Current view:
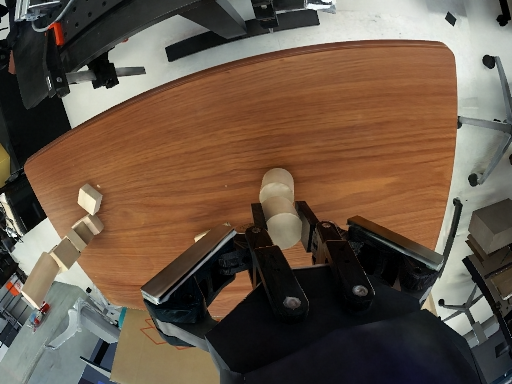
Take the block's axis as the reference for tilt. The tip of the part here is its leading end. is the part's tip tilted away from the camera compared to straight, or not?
yes
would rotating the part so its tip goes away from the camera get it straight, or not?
no
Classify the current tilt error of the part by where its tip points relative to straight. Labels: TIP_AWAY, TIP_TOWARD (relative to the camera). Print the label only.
TIP_AWAY
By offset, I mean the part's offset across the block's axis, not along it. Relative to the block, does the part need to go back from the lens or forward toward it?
Forward toward the lens, 5.3 mm.
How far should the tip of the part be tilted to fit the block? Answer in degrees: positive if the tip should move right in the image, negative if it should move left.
+11°
